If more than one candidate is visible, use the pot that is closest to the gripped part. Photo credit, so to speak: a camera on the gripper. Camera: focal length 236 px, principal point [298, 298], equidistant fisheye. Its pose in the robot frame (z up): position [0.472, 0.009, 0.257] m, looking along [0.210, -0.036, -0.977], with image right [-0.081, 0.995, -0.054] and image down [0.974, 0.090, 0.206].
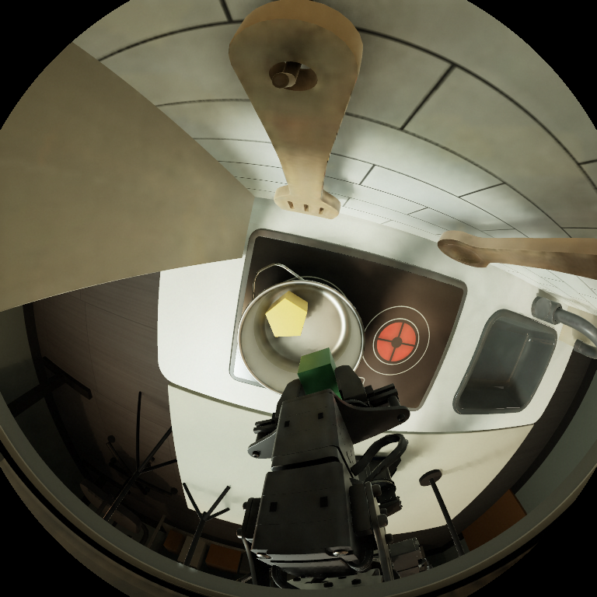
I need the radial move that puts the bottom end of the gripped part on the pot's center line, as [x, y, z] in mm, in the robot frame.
[-17.3, -21.6, 0.0]
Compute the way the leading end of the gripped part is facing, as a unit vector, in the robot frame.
[0.08, 0.05, -1.00]
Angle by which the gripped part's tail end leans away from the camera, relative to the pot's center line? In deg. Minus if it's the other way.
-5
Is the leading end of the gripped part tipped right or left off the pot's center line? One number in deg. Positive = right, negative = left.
+2
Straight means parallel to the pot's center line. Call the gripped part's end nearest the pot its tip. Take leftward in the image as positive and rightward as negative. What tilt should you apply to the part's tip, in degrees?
2°
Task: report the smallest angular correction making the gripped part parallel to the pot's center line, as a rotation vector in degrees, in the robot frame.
[-3, 4, 0]
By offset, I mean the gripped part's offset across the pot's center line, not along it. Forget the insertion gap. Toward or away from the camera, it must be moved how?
Toward the camera
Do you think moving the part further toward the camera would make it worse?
No
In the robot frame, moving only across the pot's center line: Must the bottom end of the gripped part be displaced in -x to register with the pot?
yes
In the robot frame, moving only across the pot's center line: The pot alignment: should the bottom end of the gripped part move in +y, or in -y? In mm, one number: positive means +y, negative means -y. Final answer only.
-22
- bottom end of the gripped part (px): [322, 370]
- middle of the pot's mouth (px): [300, 345]
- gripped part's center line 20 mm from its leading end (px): [322, 380]
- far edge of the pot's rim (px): [301, 396]
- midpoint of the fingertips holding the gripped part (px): [322, 382]
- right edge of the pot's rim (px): [362, 344]
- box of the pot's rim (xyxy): [240, 283, 361, 396]
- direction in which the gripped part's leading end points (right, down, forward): [0.09, -0.13, 0.99]
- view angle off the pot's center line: 23 degrees
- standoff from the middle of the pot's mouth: 13 mm
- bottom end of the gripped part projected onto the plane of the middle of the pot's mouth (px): [321, 363]
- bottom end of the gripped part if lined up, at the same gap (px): [299, 351]
